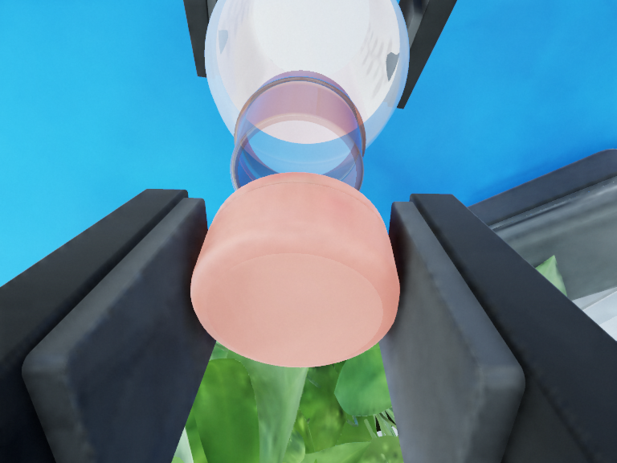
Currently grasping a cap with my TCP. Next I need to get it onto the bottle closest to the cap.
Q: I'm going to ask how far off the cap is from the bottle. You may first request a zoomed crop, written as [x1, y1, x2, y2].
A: [150, 40, 500, 390]
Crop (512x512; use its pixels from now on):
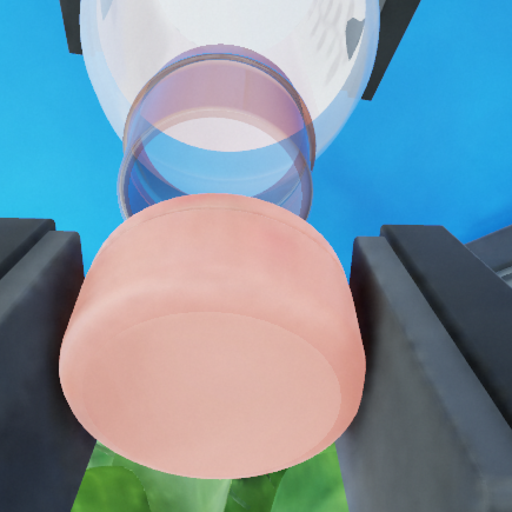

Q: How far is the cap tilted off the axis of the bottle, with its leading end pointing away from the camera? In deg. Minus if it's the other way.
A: -1

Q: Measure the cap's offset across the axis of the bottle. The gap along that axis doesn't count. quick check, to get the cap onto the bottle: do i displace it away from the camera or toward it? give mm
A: toward the camera, 5.4 mm

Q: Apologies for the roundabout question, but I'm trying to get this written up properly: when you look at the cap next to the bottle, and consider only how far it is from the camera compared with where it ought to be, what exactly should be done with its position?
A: Move it closer to the camera

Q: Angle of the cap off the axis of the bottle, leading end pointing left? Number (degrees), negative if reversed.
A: 0

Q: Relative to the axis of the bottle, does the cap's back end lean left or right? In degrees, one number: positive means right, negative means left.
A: 0
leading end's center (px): [218, 301]
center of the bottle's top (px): [215, 200]
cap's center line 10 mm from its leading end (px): [214, 366]
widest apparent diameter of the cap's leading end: 258 px
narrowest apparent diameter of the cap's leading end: 193 px
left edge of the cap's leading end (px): [89, 290]
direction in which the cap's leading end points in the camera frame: [0.02, -0.64, 0.77]
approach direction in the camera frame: [0.03, -0.62, 0.78]

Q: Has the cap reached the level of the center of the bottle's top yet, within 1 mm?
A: no
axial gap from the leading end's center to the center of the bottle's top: 13.4 mm
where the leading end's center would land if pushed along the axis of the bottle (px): [222, 236]
